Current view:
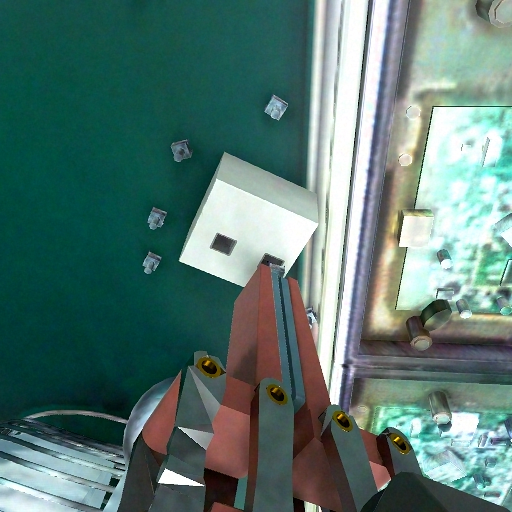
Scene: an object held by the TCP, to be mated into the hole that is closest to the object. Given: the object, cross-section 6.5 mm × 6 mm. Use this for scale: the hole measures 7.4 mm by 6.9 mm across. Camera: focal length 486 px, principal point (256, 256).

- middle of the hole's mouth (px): (270, 264)
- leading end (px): (274, 268)
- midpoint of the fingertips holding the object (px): (265, 296)
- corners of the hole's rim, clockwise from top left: (266, 254), (283, 261), (275, 273), (258, 266)
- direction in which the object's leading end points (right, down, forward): [0.02, -0.55, 0.84]
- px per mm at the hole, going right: 2.5
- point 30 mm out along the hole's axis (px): (266, 316)
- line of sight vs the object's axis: 35°
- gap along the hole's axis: 3 mm
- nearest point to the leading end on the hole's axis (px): (270, 269)
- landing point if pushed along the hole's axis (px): (274, 263)
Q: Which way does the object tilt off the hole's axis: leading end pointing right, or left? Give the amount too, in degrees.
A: left, 3°
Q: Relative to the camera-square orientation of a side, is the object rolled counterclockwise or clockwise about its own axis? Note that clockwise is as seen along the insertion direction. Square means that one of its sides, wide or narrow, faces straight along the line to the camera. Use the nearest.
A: clockwise
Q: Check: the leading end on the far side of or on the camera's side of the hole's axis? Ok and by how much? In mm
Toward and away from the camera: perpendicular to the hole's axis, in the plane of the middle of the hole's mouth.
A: 0 mm
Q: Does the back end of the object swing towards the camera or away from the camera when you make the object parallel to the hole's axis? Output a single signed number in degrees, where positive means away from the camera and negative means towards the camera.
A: 2
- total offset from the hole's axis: 2 mm
